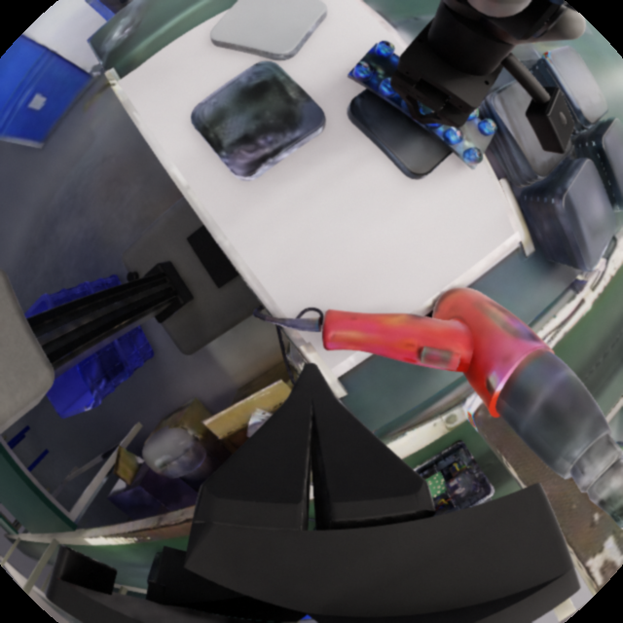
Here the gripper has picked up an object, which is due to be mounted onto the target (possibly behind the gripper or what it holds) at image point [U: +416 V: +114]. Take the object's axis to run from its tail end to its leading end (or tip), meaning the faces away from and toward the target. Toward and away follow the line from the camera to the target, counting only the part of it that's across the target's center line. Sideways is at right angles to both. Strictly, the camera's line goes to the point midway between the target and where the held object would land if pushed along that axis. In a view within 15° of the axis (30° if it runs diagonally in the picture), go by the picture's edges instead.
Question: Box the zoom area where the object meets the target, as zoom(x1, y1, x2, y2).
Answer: zoom(270, 40, 490, 260)
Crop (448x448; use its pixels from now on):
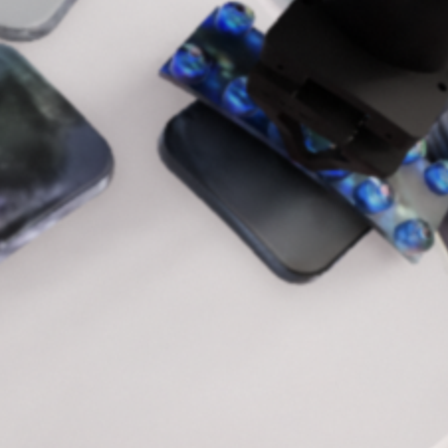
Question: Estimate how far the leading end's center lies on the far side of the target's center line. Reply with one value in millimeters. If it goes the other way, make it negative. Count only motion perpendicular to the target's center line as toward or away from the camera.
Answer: +17.0
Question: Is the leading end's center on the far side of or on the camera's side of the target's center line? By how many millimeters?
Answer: Far side, 17.0 mm
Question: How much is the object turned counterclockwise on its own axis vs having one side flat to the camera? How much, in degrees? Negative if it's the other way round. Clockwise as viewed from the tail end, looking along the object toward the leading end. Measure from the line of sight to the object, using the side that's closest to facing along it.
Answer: +9
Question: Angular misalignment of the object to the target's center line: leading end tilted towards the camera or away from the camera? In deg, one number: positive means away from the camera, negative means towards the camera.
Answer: 0
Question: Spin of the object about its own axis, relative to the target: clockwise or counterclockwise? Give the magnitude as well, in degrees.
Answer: Counterclockwise, 12 degrees
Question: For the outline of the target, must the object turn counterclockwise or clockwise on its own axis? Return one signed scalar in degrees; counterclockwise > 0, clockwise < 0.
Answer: -12
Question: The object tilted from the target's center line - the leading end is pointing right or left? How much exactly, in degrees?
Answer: Left, 2 degrees
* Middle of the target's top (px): (298, 152)
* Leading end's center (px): (319, 128)
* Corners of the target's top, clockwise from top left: (147, 135), (284, 38), (424, 181), (306, 291)
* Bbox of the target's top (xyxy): [147, 38, 424, 291]
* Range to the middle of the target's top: 33.6 cm
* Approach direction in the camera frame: [-0.01, -0.26, 0.97]
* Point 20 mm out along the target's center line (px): (312, 137)
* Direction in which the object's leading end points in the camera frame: [-0.04, -0.29, 0.96]
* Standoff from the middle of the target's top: 8.9 mm
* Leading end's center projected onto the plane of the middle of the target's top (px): (313, 134)
